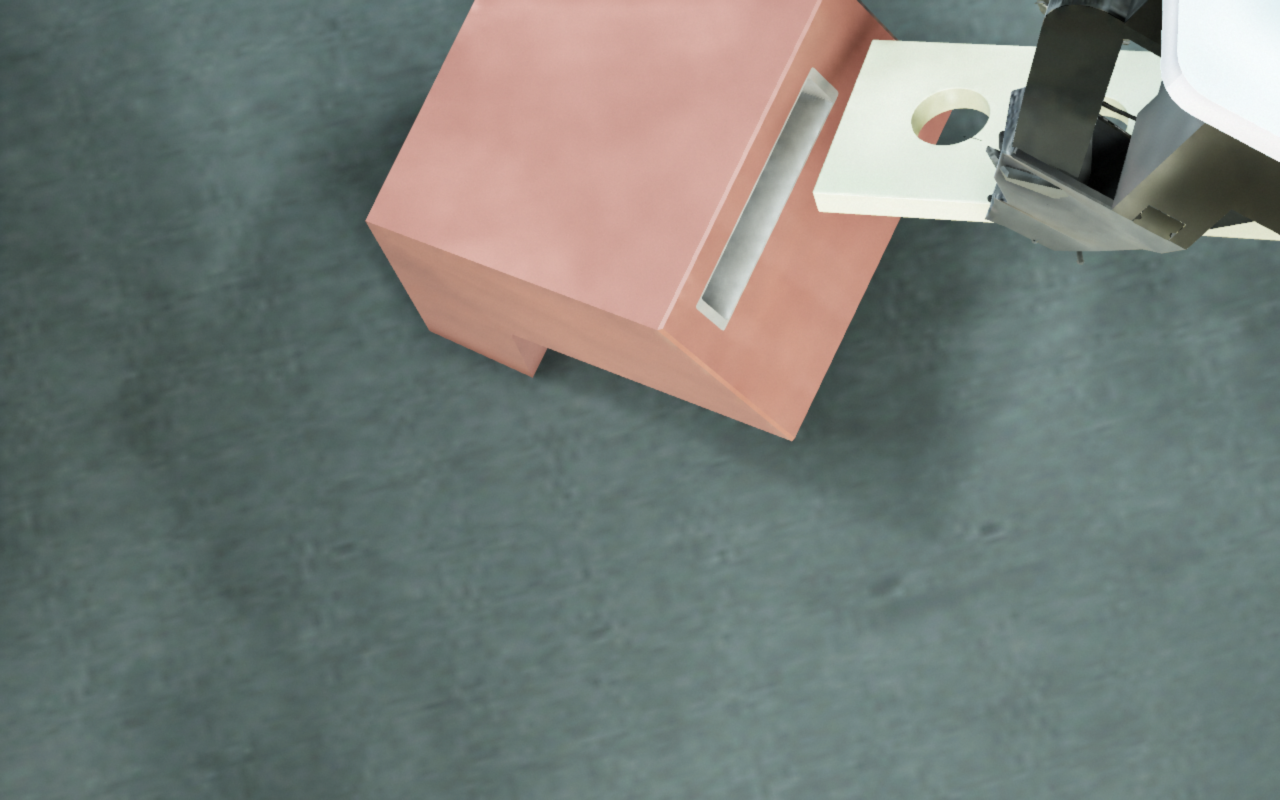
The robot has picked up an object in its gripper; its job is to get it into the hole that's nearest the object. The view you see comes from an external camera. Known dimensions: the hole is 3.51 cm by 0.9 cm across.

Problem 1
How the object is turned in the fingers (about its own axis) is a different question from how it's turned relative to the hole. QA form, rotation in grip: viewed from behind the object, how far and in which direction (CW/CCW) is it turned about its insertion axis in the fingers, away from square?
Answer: 3.3° CW

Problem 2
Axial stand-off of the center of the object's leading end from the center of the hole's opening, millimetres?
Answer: 8 mm

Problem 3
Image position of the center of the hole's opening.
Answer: x=767, y=199

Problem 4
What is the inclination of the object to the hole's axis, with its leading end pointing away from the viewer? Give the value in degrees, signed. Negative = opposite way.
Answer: -9.5

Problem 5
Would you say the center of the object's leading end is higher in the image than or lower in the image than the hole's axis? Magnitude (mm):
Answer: higher, 13 mm

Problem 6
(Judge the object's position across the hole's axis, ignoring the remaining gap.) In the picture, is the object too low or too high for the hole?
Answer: It's too high in the picture.

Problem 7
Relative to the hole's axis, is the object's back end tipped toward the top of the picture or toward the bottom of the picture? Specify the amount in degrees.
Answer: up, 14.7°

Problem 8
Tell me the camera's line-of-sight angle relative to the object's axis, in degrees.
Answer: 70.0°

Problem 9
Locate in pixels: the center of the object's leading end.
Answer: x=845, y=124

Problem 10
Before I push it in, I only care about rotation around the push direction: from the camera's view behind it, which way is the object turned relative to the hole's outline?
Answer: Clockwise

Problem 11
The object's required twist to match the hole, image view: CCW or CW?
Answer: CCW

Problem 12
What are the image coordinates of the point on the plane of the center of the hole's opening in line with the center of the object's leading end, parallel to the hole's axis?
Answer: x=795, y=107
